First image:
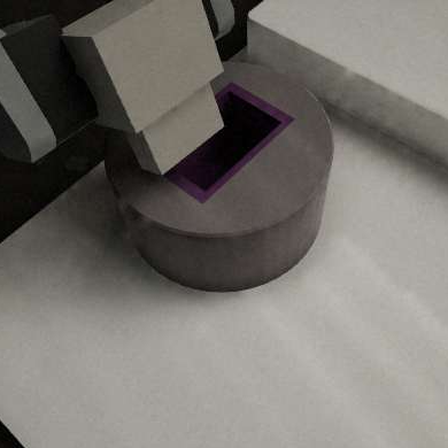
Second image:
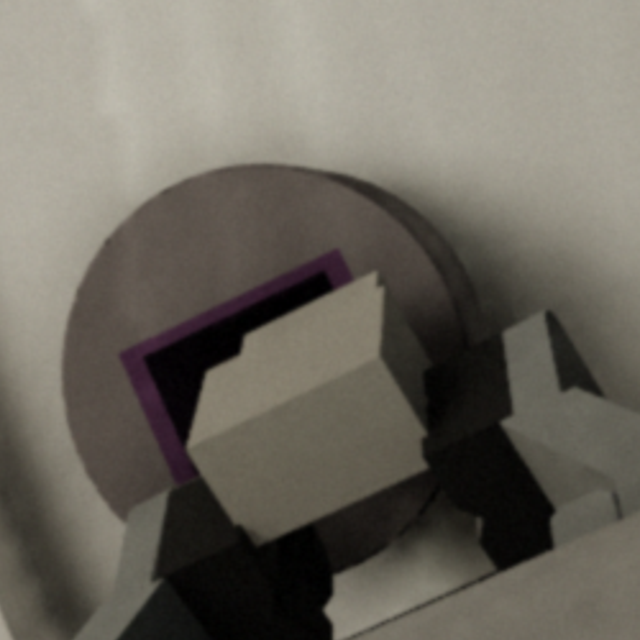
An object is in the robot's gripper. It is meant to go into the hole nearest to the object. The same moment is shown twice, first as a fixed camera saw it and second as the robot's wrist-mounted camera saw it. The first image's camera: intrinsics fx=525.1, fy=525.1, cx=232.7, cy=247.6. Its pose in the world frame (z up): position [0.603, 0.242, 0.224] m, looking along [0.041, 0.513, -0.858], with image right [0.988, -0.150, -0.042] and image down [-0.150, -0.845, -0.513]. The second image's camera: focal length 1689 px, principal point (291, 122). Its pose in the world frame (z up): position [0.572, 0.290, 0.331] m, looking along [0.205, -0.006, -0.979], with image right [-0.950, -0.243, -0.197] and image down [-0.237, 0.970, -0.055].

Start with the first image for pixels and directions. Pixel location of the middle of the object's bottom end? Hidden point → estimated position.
(180, 146)
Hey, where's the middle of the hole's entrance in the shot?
(218, 138)
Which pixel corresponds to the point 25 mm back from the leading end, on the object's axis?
(125, 11)
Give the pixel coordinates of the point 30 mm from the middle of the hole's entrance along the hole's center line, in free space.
(205, 6)
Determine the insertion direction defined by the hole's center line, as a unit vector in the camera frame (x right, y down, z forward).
[0.04, 0.51, 0.86]
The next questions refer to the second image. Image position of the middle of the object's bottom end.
(328, 332)
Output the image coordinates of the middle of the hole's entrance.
(260, 373)
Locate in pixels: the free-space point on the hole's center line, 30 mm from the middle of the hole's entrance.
(192, 401)
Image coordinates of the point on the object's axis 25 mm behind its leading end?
(314, 450)
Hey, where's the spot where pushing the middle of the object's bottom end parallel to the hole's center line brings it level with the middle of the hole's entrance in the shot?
(340, 328)
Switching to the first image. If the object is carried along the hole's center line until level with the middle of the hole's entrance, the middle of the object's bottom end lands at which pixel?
(185, 170)
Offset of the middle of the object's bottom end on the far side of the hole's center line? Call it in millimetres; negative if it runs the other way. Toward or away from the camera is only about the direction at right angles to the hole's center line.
-7.4
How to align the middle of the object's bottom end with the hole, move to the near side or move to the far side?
Far side
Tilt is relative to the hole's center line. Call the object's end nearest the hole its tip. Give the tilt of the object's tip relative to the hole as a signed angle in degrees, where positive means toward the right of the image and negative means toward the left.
+12°
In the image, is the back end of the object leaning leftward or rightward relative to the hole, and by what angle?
Leftward, 12°
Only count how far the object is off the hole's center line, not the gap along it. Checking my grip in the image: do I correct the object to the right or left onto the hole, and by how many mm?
Right, 7.5 mm
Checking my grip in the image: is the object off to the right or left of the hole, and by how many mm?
Left, 7.5 mm
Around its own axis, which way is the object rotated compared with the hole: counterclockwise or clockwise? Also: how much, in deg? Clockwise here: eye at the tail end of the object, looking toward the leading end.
Counterclockwise, 1 deg
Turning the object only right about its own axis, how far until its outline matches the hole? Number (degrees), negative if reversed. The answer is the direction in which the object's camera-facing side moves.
-1
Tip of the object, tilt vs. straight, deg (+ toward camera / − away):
20°
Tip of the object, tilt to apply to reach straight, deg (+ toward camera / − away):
-20°
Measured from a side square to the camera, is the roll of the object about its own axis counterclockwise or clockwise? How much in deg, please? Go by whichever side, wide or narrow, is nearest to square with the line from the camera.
Counterclockwise, 31 deg
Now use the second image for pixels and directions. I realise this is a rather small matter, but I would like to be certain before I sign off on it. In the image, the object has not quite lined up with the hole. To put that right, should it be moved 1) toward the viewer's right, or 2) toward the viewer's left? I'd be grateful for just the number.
2
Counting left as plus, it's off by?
-9.2 mm
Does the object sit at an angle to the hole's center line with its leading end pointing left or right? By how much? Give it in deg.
Left, 6 deg
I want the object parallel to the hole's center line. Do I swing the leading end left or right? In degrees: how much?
Right, 6 deg
